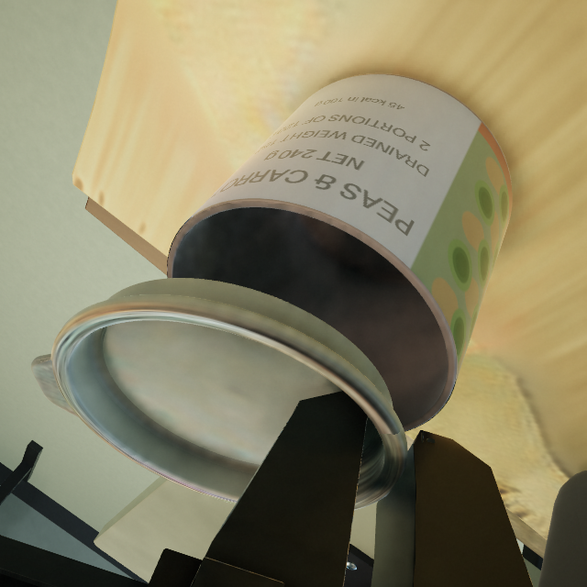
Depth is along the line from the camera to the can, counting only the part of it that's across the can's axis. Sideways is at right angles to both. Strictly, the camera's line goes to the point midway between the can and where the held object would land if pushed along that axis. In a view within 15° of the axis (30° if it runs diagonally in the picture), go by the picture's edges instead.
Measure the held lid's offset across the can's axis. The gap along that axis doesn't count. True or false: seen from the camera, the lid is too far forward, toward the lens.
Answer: False

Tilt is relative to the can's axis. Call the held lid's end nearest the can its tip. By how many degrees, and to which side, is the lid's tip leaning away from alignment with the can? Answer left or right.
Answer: 11 degrees, left

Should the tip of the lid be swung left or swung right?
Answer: It should be swung right.

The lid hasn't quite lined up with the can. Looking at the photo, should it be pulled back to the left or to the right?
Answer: It should be pulled back to the right.

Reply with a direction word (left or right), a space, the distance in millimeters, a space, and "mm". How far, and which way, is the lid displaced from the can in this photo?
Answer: left 4.4 mm
